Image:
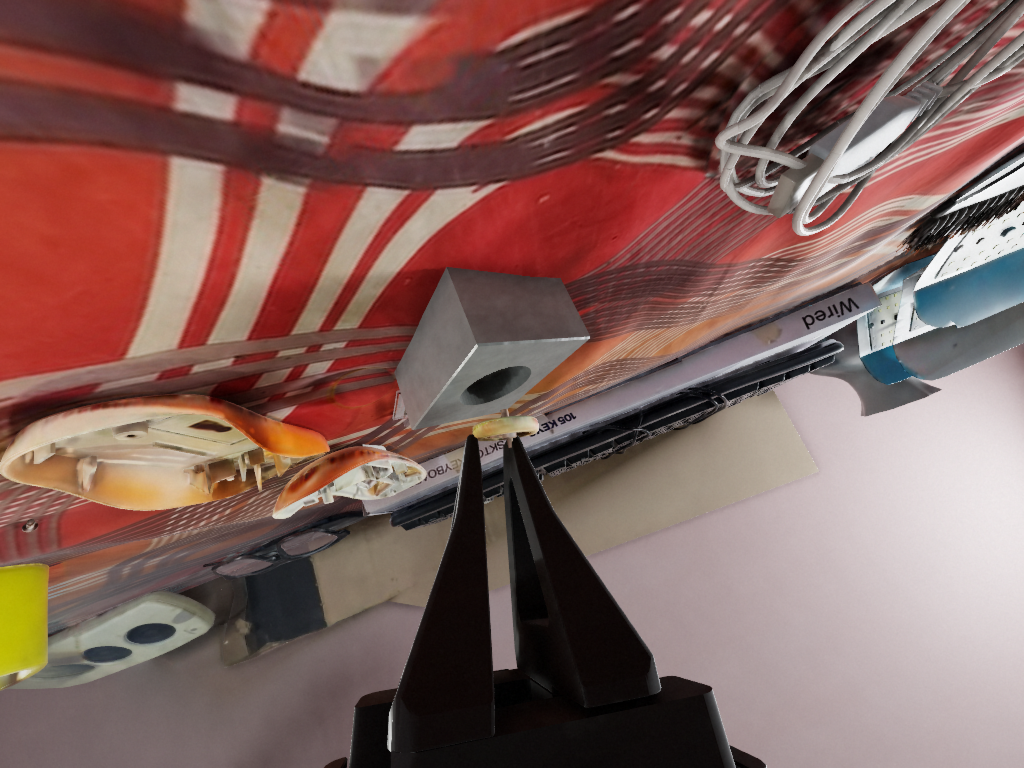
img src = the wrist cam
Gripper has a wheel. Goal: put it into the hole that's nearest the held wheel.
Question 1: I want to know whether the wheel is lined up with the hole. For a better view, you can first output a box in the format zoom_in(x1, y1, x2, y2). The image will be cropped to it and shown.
zoom_in(440, 330, 570, 460)
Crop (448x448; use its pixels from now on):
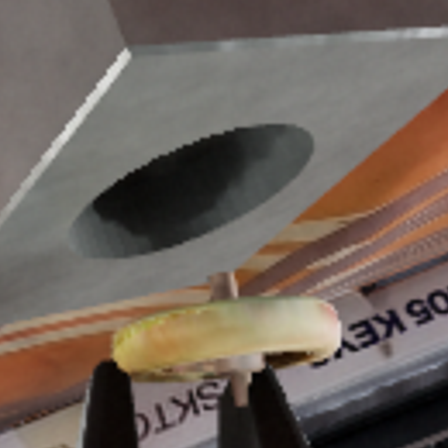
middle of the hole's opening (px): (192, 196)
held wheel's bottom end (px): (221, 274)
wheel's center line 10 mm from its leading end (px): (232, 367)
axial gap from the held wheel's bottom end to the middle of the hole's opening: 6.5 mm
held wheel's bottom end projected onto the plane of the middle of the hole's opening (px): (199, 220)

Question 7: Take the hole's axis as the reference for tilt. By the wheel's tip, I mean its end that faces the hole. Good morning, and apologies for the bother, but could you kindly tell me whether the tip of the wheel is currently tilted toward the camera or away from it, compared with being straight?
Toward

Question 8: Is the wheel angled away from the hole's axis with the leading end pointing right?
yes

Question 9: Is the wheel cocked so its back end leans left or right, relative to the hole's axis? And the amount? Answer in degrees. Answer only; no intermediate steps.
left, 15°

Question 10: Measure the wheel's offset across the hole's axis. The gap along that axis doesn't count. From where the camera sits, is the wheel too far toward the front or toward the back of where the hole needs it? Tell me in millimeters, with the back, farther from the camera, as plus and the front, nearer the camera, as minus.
+8.7 mm

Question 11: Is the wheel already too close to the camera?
No
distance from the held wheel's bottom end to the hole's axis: 8.7 mm
